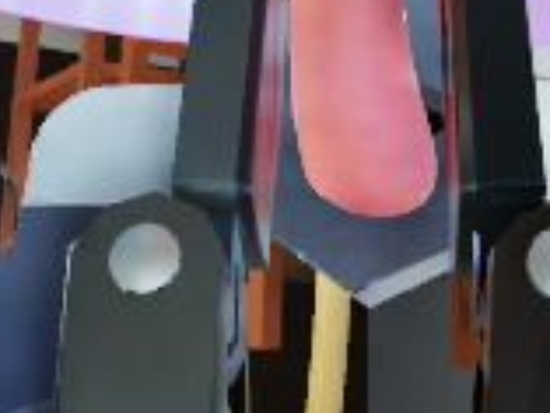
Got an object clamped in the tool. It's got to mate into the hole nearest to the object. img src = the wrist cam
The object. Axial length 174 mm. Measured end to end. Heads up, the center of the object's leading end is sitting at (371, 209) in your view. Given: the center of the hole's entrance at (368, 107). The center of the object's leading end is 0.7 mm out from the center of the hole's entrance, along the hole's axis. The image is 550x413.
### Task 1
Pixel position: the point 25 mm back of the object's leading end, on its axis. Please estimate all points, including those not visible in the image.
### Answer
(369, 139)
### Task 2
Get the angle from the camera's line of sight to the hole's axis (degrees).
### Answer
12.2
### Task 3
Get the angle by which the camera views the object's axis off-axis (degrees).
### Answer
21.6
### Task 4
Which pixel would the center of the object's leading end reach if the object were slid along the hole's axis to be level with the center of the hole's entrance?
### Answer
(372, 210)
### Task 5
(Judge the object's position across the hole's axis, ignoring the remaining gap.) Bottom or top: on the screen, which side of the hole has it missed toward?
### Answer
bottom
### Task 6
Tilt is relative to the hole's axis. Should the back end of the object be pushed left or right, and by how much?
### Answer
Left, 4.1°
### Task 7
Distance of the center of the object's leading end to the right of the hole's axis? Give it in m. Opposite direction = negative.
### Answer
0.0004
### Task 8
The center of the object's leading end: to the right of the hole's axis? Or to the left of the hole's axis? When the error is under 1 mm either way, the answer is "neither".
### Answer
neither
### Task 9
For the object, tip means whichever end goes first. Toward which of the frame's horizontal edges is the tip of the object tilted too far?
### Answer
Toward the bottom edge
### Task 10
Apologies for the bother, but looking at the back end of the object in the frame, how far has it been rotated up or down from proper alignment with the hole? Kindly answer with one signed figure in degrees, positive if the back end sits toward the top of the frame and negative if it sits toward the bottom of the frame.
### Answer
+14.6°
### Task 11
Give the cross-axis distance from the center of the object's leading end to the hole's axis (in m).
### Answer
0.0156
